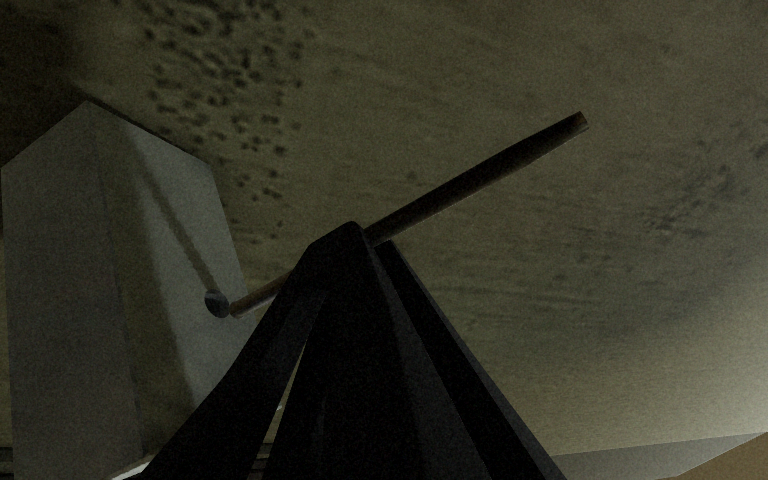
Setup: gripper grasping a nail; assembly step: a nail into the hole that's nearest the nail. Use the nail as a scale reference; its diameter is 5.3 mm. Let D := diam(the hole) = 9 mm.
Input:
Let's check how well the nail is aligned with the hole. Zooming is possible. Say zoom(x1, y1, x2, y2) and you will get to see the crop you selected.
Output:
zoom(180, 250, 340, 410)
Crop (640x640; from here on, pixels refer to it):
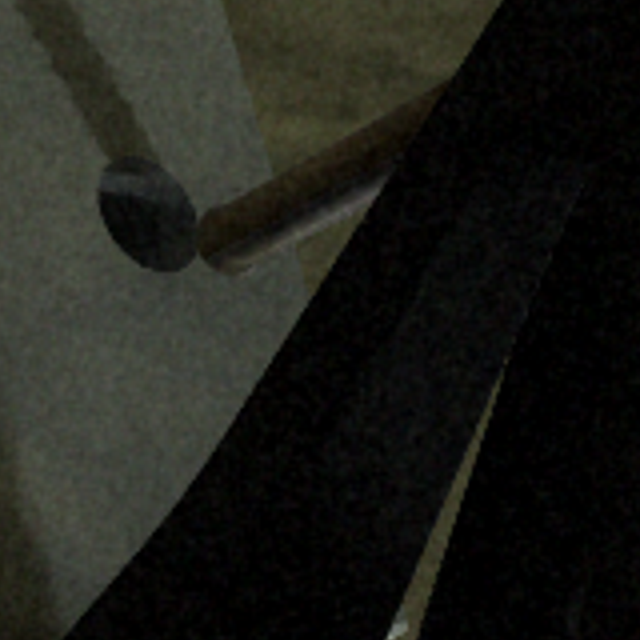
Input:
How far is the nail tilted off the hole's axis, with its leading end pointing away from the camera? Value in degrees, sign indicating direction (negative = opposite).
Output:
+14
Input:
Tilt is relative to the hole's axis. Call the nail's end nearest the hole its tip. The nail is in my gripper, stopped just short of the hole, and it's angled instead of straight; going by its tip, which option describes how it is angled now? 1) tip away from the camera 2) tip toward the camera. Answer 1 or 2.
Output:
1
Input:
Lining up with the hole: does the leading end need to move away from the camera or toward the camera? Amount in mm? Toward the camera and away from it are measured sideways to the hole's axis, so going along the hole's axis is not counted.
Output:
Toward, 0.6 mm
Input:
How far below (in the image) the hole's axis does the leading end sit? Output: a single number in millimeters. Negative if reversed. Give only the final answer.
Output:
+4.4
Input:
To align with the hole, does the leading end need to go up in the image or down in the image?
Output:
Up
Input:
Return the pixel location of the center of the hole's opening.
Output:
(150, 213)
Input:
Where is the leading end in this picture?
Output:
(221, 245)
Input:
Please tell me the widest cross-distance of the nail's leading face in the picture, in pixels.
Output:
75 px
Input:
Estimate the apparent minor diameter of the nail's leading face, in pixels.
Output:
63 px
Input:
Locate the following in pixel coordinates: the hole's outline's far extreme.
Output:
(187, 194)
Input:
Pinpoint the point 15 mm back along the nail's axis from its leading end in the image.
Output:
(361, 168)
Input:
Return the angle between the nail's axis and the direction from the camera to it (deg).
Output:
40 degrees
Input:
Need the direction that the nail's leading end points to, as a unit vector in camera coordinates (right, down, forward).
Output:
[-0.80, 0.43, 0.43]
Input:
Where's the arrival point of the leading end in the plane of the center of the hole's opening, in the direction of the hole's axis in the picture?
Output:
(187, 264)
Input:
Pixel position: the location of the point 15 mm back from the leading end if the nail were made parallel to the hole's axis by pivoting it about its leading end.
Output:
(390, 149)
